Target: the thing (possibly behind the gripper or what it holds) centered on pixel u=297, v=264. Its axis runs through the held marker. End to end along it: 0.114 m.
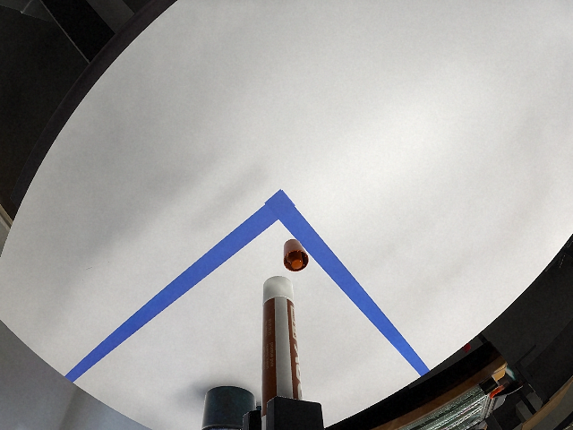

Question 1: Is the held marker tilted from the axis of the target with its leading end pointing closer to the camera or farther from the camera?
Closer
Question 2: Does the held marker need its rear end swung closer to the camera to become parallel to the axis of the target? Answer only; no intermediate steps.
Yes
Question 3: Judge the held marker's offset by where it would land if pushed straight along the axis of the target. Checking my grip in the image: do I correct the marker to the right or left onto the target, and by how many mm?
Right, 15.3 mm
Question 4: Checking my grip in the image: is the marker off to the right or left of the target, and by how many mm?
Left, 15.3 mm
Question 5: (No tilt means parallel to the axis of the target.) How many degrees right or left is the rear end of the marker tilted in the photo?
5° left.
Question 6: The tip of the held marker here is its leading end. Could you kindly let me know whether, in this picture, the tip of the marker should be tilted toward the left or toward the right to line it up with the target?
The tip should be tilted toward the left.
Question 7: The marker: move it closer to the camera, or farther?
Farther
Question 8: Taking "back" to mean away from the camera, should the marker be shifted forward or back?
back
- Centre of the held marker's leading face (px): [277, 286]
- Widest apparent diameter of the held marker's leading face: 29 px
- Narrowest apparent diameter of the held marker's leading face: 21 px
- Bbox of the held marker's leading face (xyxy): [263, 275, 292, 296]
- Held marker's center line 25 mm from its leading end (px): [278, 318]
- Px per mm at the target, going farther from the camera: 1.1
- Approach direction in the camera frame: [-0.10, -0.36, 0.93]
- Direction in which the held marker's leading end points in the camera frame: [-0.04, -0.50, 0.87]
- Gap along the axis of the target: 35.8 mm
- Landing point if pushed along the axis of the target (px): [274, 256]
